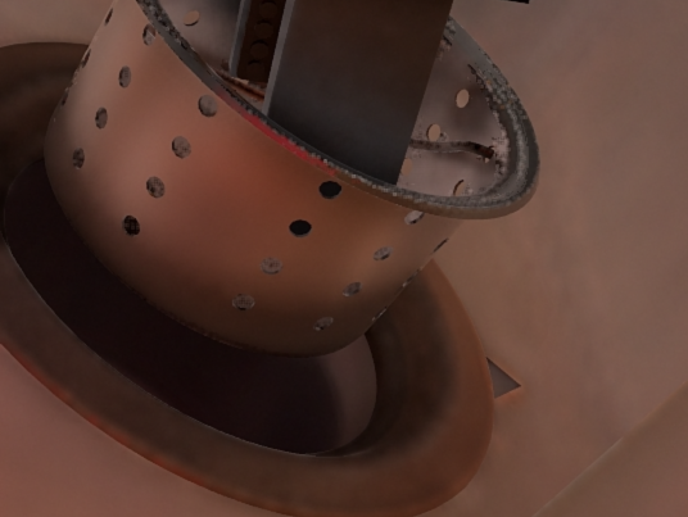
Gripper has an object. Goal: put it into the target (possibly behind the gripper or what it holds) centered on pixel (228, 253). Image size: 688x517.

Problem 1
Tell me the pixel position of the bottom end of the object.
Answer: [209, 225]

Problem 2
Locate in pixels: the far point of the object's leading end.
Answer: [261, 154]

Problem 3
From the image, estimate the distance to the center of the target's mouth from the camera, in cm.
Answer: 30.9 cm

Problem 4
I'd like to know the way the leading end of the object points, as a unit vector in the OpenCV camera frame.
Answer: [-0.54, 0.71, 0.45]

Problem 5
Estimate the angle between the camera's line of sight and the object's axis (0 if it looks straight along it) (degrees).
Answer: 59

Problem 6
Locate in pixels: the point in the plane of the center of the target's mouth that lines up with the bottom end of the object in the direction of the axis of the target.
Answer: [198, 241]

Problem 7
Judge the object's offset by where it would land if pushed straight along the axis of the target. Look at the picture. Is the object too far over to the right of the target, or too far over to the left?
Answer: left

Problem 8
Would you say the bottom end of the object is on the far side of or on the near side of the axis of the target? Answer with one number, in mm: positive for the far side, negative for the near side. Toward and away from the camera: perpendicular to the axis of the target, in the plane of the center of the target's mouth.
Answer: -2.1
